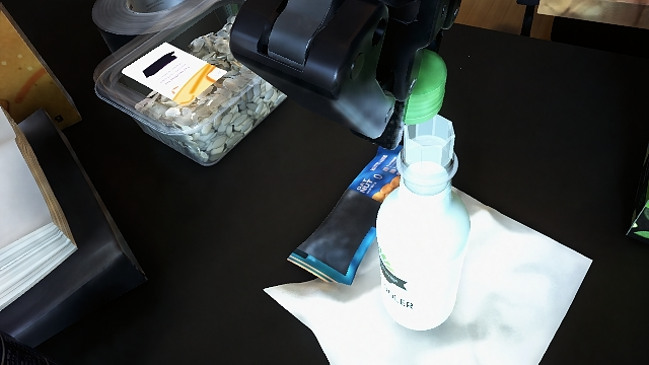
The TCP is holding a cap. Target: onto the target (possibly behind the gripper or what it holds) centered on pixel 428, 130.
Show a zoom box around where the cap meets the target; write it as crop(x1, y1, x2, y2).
crop(330, 40, 480, 190)
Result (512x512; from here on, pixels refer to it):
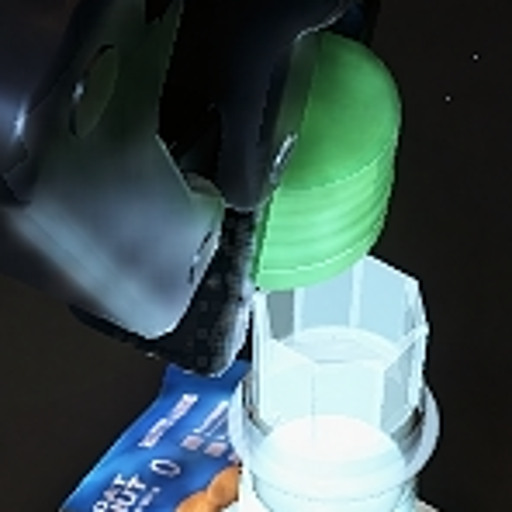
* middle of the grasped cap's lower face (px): [274, 202]
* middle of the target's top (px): [339, 311]
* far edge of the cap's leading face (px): [279, 120]
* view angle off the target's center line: 45°
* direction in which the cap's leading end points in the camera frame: [0.10, 0.50, 0.86]
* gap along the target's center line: 9.4 mm
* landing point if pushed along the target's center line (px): [272, 260]

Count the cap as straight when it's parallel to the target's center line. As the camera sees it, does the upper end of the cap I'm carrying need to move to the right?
No

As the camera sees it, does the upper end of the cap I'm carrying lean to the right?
Yes

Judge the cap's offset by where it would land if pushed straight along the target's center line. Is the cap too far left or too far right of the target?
left

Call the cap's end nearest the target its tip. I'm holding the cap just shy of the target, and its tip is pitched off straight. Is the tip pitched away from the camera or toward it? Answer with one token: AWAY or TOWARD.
AWAY

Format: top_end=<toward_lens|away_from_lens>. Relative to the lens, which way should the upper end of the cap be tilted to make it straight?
top_end=away_from_lens

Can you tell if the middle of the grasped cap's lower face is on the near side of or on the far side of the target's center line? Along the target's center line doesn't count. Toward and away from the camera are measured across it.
far side

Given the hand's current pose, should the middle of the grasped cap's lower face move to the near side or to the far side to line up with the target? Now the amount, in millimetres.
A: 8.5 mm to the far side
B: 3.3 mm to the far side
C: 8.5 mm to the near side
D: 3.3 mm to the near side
C
